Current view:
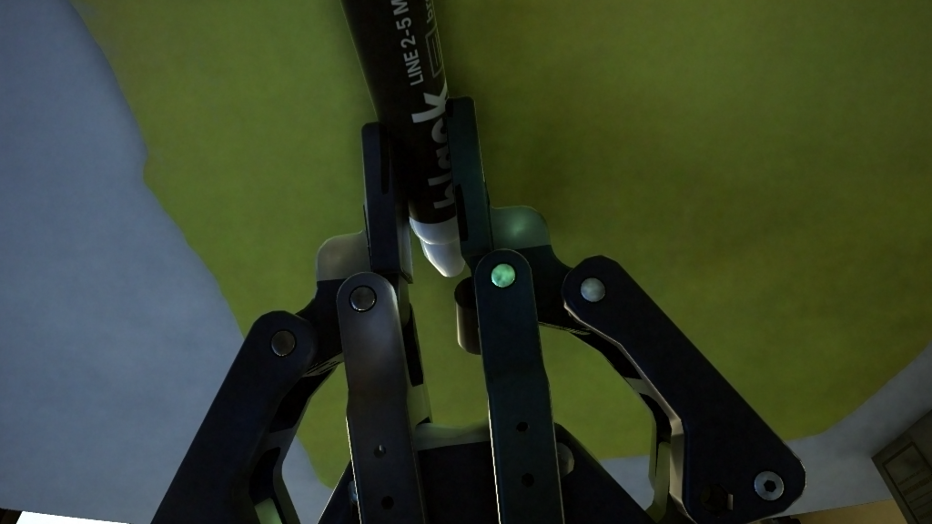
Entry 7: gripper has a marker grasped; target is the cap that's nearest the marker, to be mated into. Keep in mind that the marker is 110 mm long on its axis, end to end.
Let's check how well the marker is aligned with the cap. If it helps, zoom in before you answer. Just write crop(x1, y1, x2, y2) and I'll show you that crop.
crop(360, 130, 600, 370)
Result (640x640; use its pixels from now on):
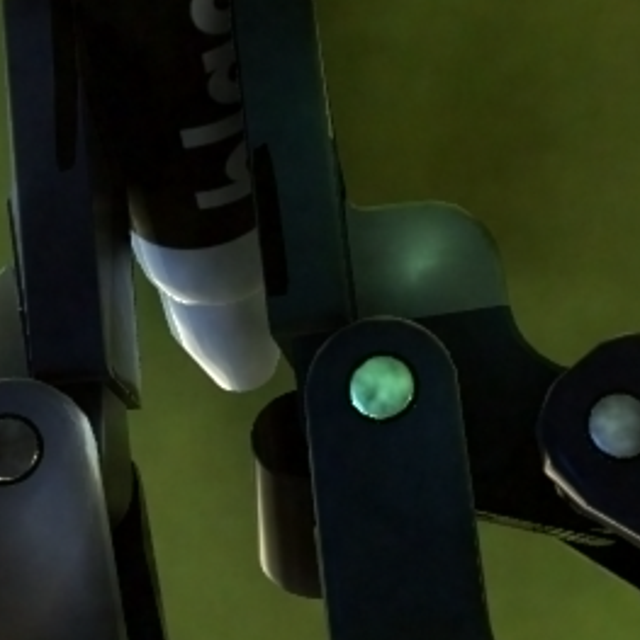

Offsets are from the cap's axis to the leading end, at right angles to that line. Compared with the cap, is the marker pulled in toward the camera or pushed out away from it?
Pushed out

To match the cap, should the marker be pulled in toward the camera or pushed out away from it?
Pulled in

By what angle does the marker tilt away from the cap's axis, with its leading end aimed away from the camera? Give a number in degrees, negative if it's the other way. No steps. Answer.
3

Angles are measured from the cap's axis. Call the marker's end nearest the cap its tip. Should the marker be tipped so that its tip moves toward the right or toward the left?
Its tip should move toward the left.

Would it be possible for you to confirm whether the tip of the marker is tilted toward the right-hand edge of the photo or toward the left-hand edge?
It is tilted toward the right-hand edge.

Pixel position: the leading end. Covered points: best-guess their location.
(243, 365)

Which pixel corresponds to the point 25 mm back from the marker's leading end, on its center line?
(207, 215)

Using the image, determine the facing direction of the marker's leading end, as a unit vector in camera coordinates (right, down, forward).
[0.13, 0.65, 0.75]

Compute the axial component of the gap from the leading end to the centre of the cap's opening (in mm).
12

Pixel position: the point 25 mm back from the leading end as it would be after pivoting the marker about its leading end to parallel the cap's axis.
(214, 207)

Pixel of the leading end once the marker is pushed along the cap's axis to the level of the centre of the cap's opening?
(254, 427)

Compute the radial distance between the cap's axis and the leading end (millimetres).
7
